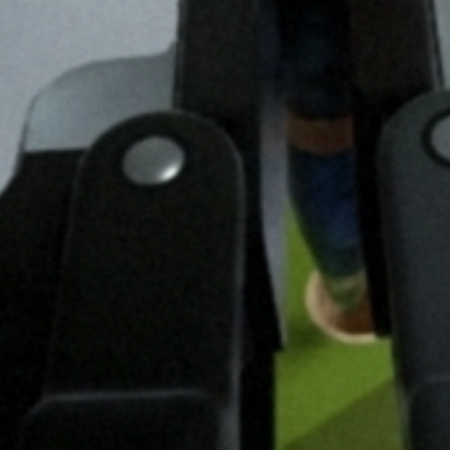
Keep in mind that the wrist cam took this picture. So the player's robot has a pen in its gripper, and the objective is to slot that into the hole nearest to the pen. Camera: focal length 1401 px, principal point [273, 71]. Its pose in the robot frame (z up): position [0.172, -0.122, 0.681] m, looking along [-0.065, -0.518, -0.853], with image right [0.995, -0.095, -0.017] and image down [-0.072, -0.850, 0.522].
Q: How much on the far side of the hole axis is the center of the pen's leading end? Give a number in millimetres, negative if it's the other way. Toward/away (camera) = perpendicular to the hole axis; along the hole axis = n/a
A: -6.0
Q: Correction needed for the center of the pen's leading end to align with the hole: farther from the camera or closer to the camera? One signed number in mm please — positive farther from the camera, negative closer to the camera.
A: 6.0
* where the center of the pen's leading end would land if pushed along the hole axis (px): [350, 333]
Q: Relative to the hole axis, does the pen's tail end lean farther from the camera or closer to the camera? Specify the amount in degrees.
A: closer, 1°
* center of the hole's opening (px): [359, 294]
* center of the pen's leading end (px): [347, 307]
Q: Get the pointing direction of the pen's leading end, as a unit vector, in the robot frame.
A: [0.00, -0.93, -0.36]
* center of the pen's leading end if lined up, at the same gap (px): [357, 267]
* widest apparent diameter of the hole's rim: 90 px
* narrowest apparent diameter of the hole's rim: 79 px
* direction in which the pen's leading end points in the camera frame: [0.09, 0.60, 0.79]
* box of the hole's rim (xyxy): [315, 255, 405, 334]
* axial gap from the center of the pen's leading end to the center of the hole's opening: 7.6 mm
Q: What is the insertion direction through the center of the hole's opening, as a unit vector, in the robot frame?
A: [0.00, -0.94, -0.35]
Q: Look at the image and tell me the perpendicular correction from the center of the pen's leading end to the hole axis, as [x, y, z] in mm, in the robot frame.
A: [1.6, 2.1, -5.7]
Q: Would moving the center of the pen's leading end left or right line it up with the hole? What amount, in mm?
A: right, 1.9 mm
